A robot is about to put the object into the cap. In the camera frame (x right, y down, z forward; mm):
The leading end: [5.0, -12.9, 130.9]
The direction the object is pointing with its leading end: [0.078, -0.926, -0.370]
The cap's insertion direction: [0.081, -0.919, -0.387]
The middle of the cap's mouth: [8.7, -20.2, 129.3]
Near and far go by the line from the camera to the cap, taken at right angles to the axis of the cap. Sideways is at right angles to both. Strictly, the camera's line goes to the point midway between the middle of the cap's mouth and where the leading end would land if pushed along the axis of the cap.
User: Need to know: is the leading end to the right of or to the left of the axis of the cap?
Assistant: Left
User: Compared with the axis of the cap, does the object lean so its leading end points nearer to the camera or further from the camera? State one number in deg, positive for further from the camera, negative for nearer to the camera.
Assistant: 1
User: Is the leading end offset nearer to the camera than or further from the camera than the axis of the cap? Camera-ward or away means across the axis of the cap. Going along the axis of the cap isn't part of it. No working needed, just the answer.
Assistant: Nearer
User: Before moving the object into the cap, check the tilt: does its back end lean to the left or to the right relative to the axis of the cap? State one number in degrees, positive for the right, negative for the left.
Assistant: 0
